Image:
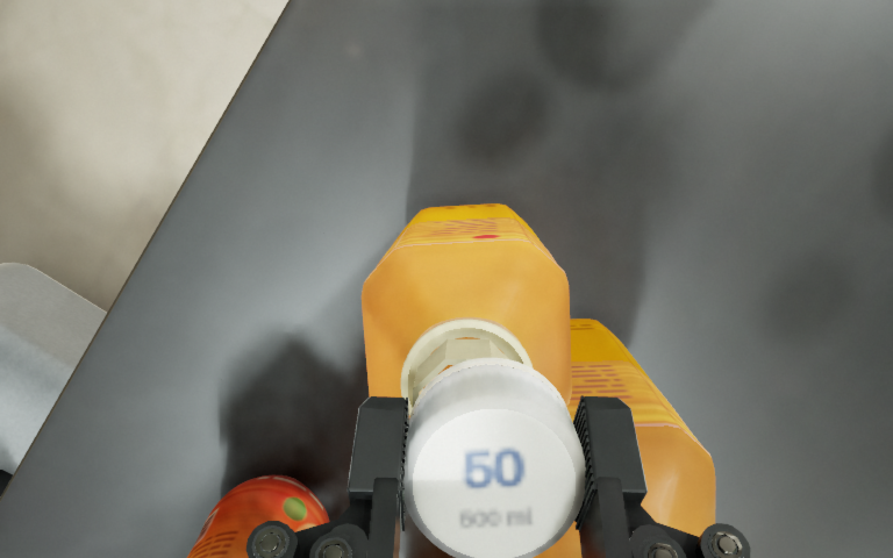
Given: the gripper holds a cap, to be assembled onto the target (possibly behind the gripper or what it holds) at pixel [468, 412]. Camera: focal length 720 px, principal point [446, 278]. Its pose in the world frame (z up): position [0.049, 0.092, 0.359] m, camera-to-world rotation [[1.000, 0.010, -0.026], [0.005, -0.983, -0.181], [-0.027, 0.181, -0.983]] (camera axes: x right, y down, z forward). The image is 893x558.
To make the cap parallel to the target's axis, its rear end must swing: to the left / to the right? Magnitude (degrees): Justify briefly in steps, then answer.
Leading end at [489, 435]
20 mm back along its center line: [493, 483]
If it were straight, that would be at [493, 482]
The difference has a component of 0.3 px to the right
At about 5.9 px/mm, that's 0.3 / 5.9 = 0.1 mm
Its rear end leans asin(0.1 / 20) = 0° that way
So: 0 degrees
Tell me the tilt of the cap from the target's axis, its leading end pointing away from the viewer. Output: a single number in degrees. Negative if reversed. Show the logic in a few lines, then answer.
If it were straight, the cap would be seen about 23° from end-on
It's seen about 24° from end-on
Its rear end leans 24 - 23 = 1° away from the viewer, so its leading end points toward the viewer
So: -1
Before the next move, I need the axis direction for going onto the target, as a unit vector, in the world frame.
[0.00, 0.00, -1.00]
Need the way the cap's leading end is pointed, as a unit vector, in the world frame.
[0.00, 0.01, -1.00]
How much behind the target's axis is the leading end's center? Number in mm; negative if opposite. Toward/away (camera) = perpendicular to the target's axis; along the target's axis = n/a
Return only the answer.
-2.2
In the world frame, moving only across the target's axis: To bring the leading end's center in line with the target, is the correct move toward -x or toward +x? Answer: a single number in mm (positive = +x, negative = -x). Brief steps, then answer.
Move to the right ≈ -4.3 mm, along [1.00, 0.05, 0.00]
Move away from the viewer ≈ 2.2 mm, along [0.05, -1.00, 0.00]
x: -4.3 × 1.0 + 2.2 × 0.05 = -4.2 mm
So: -4.2
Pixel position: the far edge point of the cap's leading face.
[492, 511]
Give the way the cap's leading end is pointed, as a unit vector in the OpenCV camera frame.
[0.02, -0.19, 0.98]
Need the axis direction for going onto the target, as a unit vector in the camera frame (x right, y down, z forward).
[0.03, -0.18, 0.98]
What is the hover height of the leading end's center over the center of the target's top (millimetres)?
19.2 mm
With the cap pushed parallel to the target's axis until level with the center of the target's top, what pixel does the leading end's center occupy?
[486, 401]
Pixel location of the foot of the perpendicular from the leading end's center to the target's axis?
[468, 447]
